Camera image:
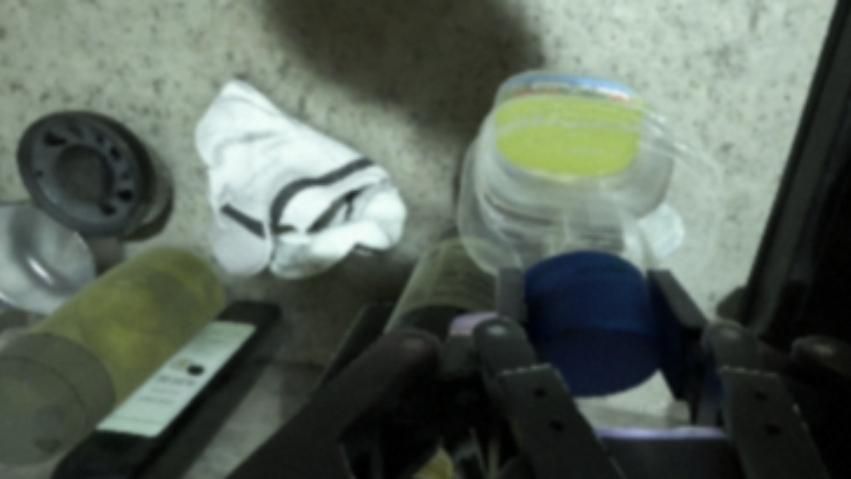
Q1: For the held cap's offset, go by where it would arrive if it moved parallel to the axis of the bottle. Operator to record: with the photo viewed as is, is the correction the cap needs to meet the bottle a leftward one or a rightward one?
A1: Rightward

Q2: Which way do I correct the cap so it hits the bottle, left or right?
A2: right

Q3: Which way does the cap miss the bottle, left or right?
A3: left

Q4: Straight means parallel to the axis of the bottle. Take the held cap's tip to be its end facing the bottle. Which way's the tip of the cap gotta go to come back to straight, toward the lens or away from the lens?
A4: Away

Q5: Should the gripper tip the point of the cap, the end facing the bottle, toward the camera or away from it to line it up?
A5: Away from it

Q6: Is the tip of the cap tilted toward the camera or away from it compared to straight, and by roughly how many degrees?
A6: Toward the camera, 26°
